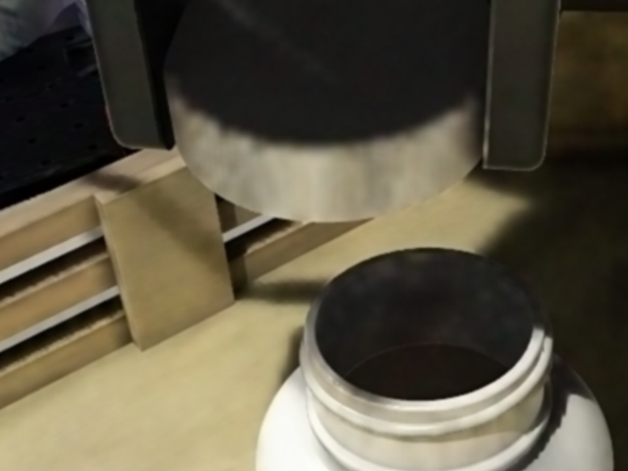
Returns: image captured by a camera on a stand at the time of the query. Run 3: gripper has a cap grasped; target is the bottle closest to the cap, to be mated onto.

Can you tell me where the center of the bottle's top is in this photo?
[422, 321]
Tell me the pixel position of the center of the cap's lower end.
[334, 110]
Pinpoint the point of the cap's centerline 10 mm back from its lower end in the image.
[330, 44]
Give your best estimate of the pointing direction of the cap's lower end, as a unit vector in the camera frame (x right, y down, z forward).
[0.08, 0.68, 0.72]
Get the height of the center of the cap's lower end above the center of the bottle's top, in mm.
38.3 mm
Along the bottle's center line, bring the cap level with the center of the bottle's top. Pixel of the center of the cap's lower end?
[359, 333]
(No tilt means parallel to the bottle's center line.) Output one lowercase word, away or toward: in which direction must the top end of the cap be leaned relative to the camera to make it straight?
away
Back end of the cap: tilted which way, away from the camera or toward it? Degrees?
Toward the camera, 6.3°
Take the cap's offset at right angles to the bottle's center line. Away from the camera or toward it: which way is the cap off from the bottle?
toward
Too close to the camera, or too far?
Too close.
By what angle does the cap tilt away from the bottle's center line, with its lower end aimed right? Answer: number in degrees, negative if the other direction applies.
-2.3
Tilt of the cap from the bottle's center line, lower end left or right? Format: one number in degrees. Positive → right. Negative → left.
-2.3
